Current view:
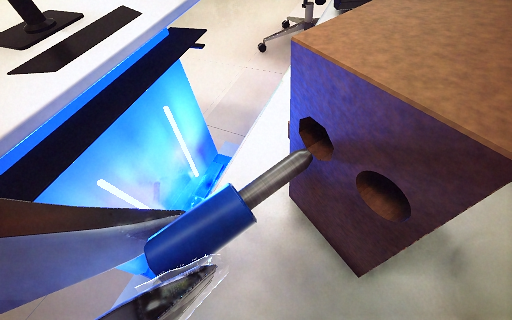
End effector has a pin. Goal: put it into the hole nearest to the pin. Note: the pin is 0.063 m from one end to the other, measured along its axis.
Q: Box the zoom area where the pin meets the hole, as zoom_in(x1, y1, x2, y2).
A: zoom_in(80, 40, 350, 310)
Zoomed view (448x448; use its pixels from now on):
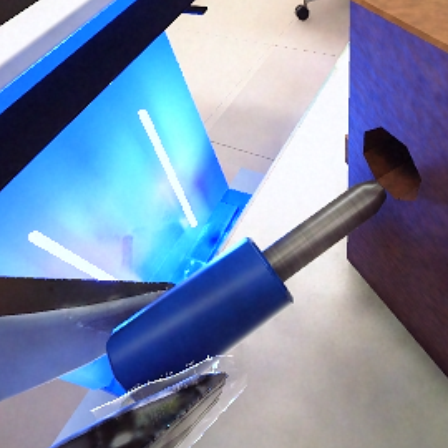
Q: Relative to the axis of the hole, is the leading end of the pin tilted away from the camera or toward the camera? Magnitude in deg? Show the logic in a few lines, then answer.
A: If it were straight, the pin would be seen about 64° from end-on
It's seen about 70° from end-on
Its rear end leans 70 - 64 = 6° away from the camera, so its leading end points toward the camera
Answer: toward, 6°
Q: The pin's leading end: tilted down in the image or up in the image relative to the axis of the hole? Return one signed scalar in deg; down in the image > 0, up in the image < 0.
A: -4
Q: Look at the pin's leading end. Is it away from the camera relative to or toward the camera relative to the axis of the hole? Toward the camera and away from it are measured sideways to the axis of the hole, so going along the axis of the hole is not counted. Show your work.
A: Leading end at (379, 188), hole at (389, 165)
Gap along the axis ≈ 2.7 mm
Pushed straight in, it lands at (389, 182)
Its miss has a component of 9.7 px away from the camera
Scale that way ≈ 2.28 px/mm
Offset = 9.7 / 2.28 = 4.3 mm
Answer: away
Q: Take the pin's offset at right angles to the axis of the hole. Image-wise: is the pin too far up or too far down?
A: Too far down
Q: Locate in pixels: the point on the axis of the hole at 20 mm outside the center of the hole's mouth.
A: (312, 212)
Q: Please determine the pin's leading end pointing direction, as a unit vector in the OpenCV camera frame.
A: [0.81, -0.57, 0.15]
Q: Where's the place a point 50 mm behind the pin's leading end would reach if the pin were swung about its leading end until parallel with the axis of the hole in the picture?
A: (173, 316)
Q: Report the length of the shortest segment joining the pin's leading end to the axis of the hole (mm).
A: 5.3 mm
